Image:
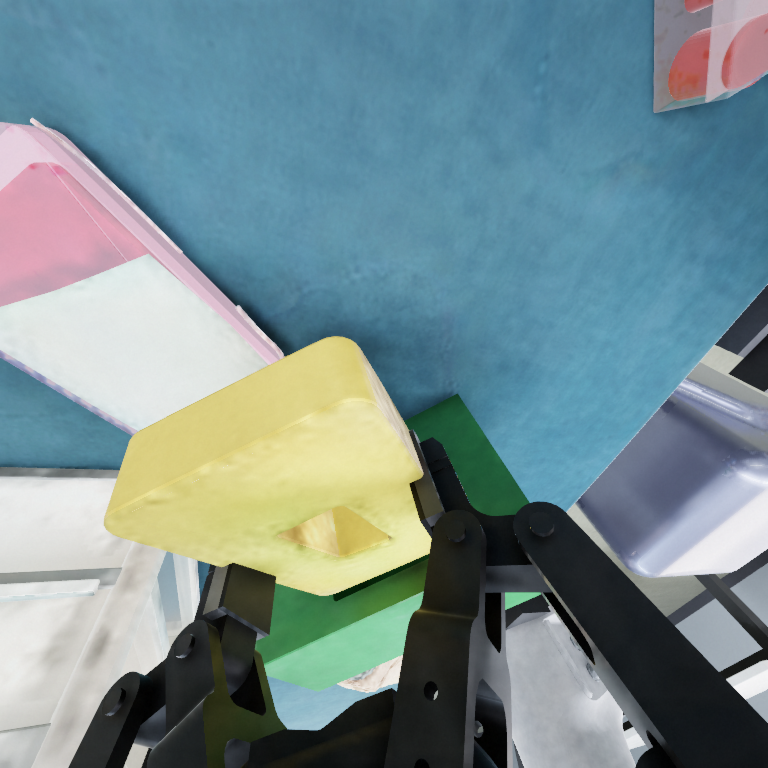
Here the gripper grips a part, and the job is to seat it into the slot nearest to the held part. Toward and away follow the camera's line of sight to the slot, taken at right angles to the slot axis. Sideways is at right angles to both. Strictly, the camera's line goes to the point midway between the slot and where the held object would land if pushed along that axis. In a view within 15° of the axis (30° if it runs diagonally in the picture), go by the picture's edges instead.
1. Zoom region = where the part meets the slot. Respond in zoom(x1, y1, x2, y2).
zoom(120, 240, 510, 630)
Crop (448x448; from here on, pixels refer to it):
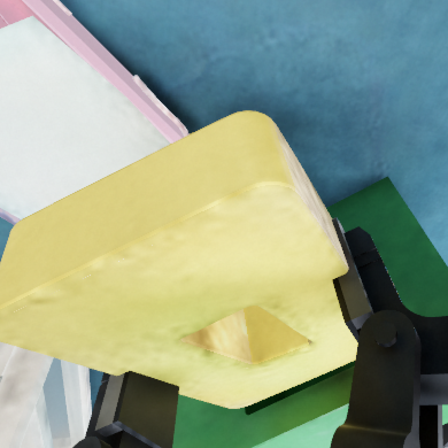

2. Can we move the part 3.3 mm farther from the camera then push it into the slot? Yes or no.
No. Swing the part's back end 4 degrees up in the image and 10 degrees farther from the camera, pivoting on its leading end. Then make that move, and slide it straight in.

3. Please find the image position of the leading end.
(309, 345)

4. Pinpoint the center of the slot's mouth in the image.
(314, 351)

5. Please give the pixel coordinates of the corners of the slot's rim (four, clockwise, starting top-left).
(241, 357), (377, 291), (401, 344), (245, 416)

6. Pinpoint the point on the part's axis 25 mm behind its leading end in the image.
(284, 328)

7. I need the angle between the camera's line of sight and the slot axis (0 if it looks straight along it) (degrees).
34

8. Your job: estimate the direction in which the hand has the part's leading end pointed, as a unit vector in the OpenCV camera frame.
[0.37, 0.59, 0.72]

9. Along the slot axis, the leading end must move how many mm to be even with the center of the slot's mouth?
10.1 mm

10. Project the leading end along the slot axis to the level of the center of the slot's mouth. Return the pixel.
(319, 356)

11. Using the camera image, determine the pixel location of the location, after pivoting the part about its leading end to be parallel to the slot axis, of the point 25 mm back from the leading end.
(280, 317)

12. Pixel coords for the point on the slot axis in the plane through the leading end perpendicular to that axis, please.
(304, 341)
